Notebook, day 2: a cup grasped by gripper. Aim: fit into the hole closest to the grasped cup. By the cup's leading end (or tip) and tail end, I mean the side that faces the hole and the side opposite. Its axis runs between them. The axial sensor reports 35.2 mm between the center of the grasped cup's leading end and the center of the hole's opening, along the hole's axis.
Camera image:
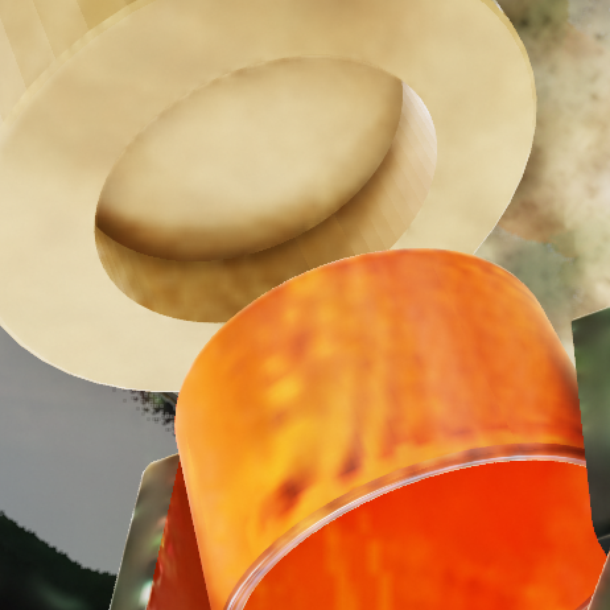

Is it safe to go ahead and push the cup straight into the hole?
No. Tilt the cup's tail end 4.5 deg to the right and 2.5 deg further from the camera, pivoting on its leading end. Then slide it straight in.
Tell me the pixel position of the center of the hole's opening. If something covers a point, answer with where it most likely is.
x=272, y=199
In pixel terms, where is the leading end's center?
x=361, y=375
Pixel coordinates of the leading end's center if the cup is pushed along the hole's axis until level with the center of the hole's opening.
x=274, y=196
